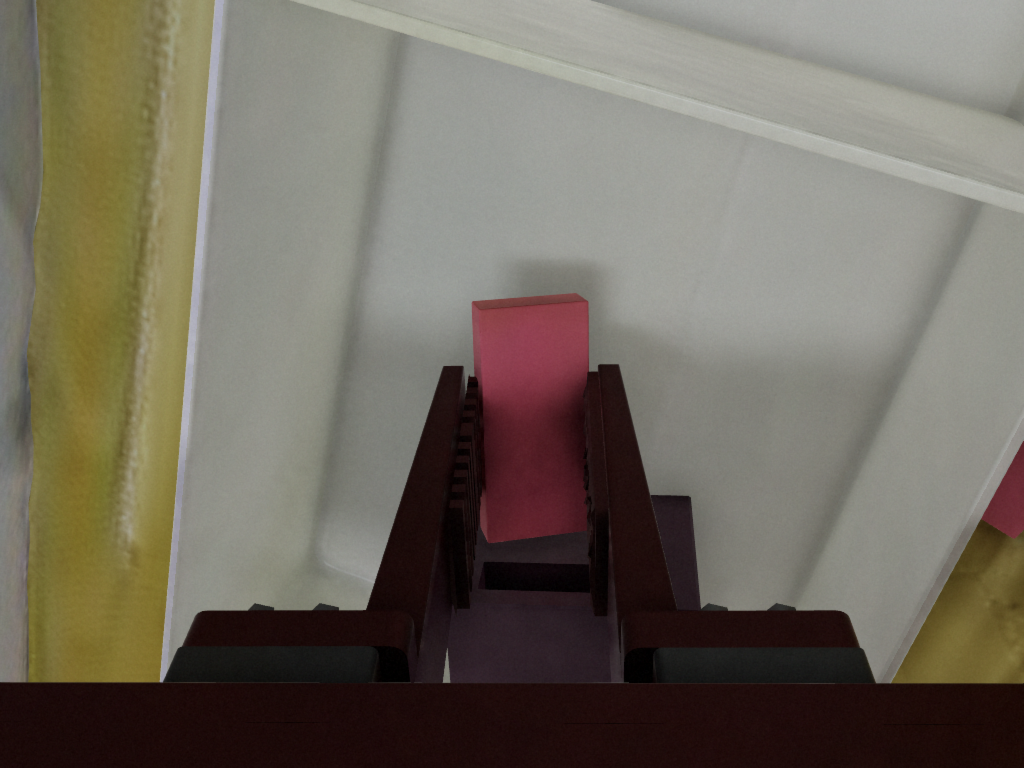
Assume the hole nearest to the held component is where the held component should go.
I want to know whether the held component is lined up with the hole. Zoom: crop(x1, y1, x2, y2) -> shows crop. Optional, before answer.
crop(330, 250, 750, 670)
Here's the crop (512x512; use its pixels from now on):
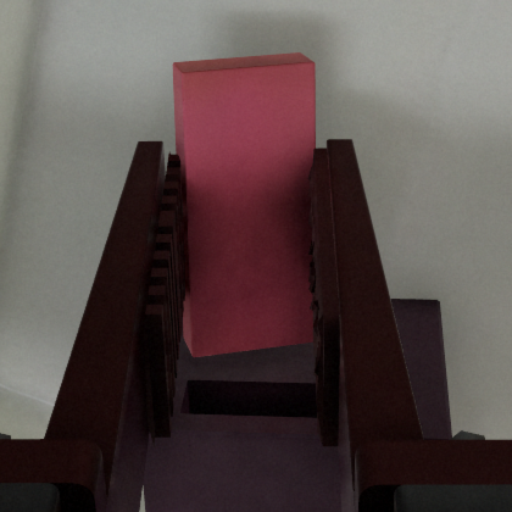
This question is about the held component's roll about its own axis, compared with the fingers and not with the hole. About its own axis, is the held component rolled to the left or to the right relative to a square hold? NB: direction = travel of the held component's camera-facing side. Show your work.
Across its leading end, its midline runs from (187, 348) to (310, 332)
Square in the fingers, that would run from (186, 341) to (313, 340)
So it's rolled about 16° to the right
Final answer: Right
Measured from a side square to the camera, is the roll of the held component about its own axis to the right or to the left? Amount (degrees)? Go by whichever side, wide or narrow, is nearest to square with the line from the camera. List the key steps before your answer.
Across its leading end, its midline runs from (187, 348) to (310, 332)
Square to the camera, that would run from (186, 341) to (313, 339)
So it's rolled about 14° to the right
Final answer: 14° right
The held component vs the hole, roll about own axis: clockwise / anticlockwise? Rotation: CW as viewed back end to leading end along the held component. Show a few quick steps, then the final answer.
Across its leading end, its midline runs from (187, 348) to (310, 332)
Matched to the hole, that would run from (187, 339) to (313, 342)
So it's rolled about 20° anticlockwise
Final answer: Anticlockwise
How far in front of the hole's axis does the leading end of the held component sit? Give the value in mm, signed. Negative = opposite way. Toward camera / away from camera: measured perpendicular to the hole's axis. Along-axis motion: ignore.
-3.0
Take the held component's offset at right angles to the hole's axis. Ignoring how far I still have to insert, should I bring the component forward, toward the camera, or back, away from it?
I should bring it forward.
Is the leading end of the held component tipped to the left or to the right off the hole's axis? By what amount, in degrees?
1° left
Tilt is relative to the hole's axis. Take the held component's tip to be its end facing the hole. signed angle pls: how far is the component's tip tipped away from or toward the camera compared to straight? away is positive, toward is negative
-7°
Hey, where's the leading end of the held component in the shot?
(249, 340)
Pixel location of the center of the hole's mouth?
(251, 398)
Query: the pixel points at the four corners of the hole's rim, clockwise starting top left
(187, 379), (321, 383), (319, 417), (179, 413)
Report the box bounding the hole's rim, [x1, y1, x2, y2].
[179, 379, 321, 417]
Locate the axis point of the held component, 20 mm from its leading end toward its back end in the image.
(247, 222)
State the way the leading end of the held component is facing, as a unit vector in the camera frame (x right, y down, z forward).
[0.03, 0.95, 0.30]
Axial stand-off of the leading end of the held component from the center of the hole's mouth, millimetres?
8.9 mm
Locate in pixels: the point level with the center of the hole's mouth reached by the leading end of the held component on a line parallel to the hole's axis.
(251, 387)
